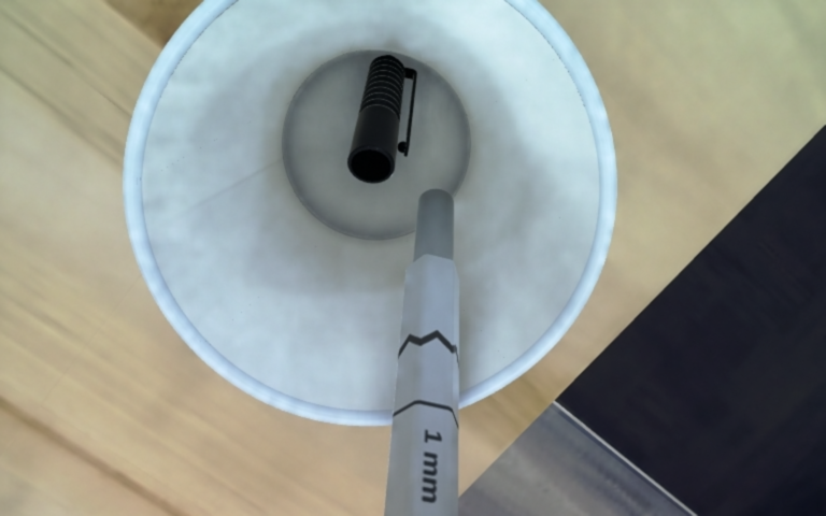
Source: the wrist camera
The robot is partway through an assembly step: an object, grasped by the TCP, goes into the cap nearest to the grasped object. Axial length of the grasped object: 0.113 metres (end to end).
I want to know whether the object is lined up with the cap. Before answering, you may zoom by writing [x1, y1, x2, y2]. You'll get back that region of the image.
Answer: [290, 50, 560, 320]
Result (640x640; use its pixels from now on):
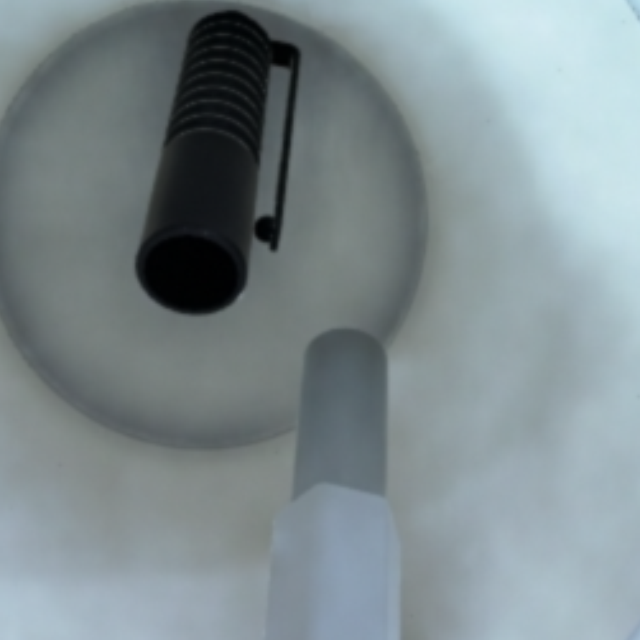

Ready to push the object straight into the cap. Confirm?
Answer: Not yet. Tilt the object's back end 8.3° away from the viewer, pivoting on its leading end. Move the object 17.4 mm to the left. Then guide it straight in.
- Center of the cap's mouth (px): (191, 273)
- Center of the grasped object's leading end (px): (345, 364)
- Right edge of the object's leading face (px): (387, 369)
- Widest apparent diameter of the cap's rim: 95 px
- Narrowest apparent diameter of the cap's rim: 73 px
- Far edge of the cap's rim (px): (188, 309)
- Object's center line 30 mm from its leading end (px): (336, 555)
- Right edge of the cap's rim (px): (238, 279)
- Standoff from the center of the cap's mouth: 11.8 mm
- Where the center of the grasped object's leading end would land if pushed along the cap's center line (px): (349, 291)
